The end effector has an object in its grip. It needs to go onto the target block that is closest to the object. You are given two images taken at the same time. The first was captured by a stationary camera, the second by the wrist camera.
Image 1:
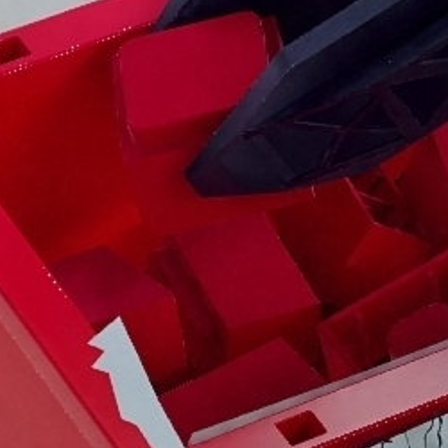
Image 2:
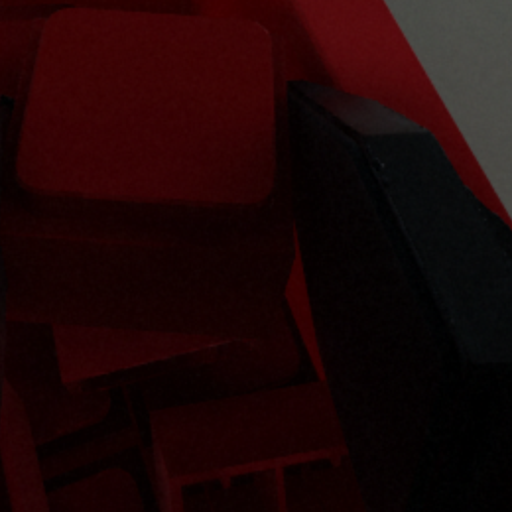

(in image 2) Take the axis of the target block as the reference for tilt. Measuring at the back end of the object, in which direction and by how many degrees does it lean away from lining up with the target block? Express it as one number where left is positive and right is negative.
-3.6°
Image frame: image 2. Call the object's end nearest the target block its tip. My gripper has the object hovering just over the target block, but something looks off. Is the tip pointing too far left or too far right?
Too far left.
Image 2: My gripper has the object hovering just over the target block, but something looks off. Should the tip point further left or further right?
Further right.
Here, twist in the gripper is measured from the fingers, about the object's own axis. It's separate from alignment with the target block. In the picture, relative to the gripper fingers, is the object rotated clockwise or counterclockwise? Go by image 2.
It's rotated clockwise.
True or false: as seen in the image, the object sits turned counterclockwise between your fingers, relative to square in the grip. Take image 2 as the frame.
False
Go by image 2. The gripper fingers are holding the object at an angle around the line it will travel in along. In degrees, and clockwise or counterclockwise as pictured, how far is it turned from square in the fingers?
7.6 degrees, clockwise
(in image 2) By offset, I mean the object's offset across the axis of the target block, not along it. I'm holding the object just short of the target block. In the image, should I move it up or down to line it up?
down
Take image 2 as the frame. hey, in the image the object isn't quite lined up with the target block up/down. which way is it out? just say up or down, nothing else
up
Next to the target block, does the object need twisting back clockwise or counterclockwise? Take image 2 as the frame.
counterclockwise
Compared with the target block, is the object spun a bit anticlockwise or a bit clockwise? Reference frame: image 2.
clockwise
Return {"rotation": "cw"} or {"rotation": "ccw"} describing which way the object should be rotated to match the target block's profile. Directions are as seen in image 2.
{"rotation": "ccw"}
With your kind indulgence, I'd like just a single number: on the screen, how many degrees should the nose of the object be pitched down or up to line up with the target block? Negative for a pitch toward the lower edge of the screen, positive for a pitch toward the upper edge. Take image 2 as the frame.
+13.9°
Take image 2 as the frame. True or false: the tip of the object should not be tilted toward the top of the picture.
False
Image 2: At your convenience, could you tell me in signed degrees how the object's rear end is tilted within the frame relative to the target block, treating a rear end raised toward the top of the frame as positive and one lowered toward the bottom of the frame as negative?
+13.9°
